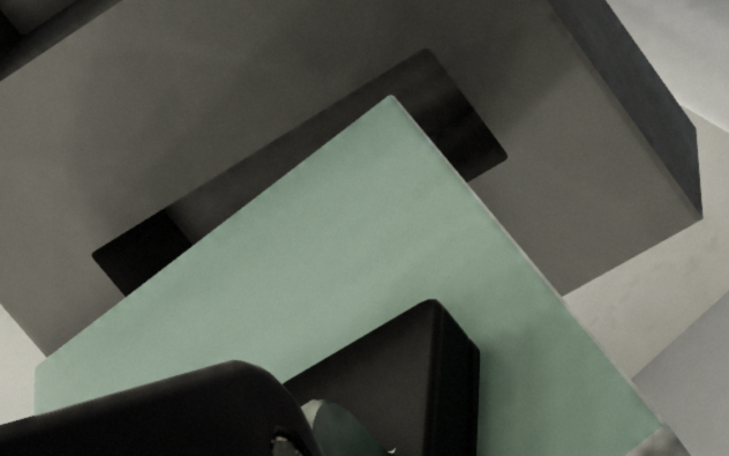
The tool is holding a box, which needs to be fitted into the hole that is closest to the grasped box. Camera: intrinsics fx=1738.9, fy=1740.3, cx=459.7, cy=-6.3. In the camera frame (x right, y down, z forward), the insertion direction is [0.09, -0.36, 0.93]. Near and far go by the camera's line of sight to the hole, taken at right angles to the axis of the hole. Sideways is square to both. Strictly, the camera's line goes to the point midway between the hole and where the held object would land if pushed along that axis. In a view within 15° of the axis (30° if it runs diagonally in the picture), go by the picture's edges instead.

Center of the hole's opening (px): [294, 207]
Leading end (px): [254, 278]
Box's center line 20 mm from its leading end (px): [270, 327]
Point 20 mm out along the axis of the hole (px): [270, 272]
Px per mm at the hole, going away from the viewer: 5.6
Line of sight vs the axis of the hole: 30°
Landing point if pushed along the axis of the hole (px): [279, 215]

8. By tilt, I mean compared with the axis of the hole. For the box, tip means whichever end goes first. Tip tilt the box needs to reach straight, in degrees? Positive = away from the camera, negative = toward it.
-17°

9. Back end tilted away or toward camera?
toward

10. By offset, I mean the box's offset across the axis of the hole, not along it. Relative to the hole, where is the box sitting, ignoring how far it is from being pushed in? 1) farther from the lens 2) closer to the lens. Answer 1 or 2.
1

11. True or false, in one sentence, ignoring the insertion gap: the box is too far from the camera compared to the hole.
True, it is too far from the camera.
